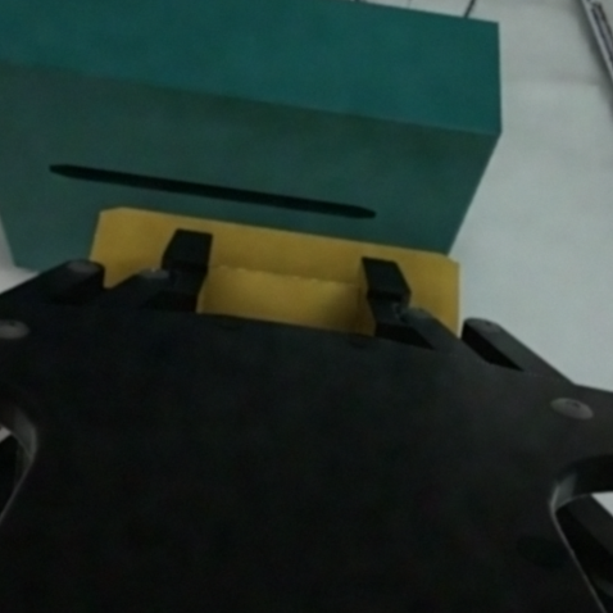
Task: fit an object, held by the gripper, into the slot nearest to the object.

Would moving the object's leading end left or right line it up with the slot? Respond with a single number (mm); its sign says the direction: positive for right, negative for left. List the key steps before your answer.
Leading end at [284, 235], slot at [214, 192]
Gap along the axis ≈ 17.6 mm
Pushed straight in, it lands at [293, 165]
Its miss has a component of 74.1 px right
Scale that way ≈ 4.7 px/mm
Offset = 74.1 / 4.7 = 15.8 mm
So: -15.8

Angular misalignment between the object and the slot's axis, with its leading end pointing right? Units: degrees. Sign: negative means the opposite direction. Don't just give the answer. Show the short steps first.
Leading end at [284, 235]
10 mm back along its center line: [278, 280]
If it were straight, that would be at [278, 278]
The difference has a component of 1.0 px right
At about 5.23 px/mm, that's 1.0 / 5.23 = 0.2 mm
Its rear end leans asin(0.2 / 10) = 1° that way, so its leading end points left
So: -1

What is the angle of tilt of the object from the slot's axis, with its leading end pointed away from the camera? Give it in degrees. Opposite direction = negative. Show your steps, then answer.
If it were straight, the object would be seen about 56° from end-on
It's seen about 62° from end-on
Its rear end leans 62 - 56 = 6° farther from the camera, so its leading end points closer to the camera
So: -6

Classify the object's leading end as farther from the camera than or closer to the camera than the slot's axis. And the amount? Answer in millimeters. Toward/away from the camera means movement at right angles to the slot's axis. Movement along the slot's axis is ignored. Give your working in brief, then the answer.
Leading end at [284, 235], slot at [214, 192]
Gap along the axis ≈ 17.6 mm
Pushed straight in, it lands at [293, 165]
Its miss has a component of 39.5 px closer to the camera
Scale that way ≈ 2.84 px/mm
Offset = 39.5 / 2.84 = 13.9 mm
So: Closer, 13.9 mm

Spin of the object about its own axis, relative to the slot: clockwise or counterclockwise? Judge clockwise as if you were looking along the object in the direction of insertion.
Clockwise

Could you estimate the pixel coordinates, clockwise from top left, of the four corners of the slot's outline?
[47, 161], [377, 208], [373, 221], [50, 175]

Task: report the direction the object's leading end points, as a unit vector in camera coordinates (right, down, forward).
[0.09, -0.88, 0.46]

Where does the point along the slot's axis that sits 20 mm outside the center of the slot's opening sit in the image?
[198, 268]

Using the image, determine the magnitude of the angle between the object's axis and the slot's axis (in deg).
6°

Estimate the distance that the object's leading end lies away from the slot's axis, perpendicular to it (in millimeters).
21.0 mm
